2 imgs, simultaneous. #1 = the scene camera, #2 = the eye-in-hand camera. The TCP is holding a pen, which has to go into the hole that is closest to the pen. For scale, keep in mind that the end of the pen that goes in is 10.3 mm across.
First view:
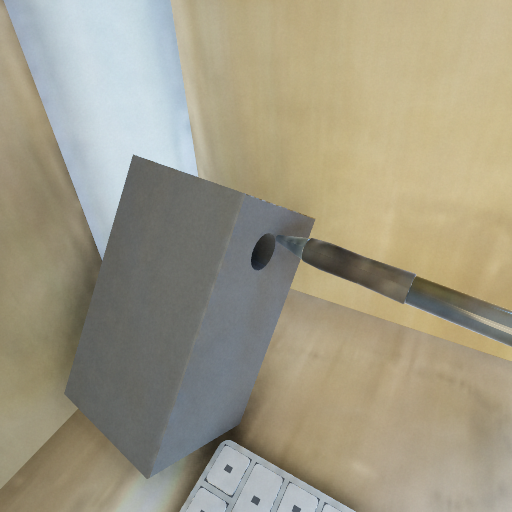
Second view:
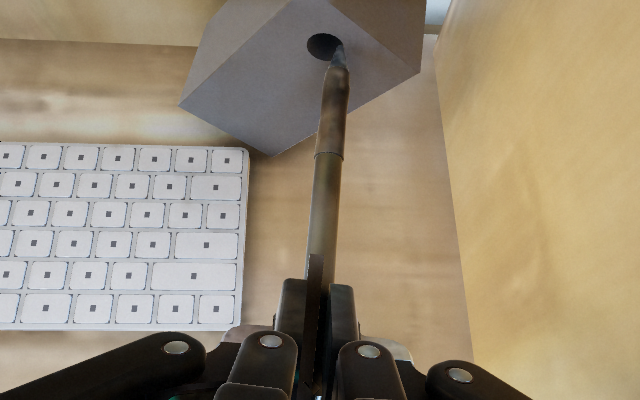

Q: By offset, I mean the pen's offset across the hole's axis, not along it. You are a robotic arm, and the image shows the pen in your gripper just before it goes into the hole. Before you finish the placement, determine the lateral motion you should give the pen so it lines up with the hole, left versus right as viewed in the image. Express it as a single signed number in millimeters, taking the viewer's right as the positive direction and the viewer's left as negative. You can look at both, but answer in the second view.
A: -5.7 mm

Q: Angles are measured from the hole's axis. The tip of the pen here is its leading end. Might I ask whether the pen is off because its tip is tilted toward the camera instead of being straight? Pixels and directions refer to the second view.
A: Yes

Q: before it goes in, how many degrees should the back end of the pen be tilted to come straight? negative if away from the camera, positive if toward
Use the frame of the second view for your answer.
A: +2°

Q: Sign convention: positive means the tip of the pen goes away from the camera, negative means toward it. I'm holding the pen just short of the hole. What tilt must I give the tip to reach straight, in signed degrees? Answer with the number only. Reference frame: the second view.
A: 2

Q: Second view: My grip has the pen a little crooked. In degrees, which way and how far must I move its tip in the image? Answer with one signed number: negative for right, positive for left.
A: -4°

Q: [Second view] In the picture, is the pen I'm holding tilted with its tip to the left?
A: Yes

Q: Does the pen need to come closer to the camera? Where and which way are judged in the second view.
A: No.

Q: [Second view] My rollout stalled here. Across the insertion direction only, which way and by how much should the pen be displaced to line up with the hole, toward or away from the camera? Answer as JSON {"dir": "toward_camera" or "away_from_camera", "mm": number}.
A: {"dir": "away_from_camera", "mm": 4.3}
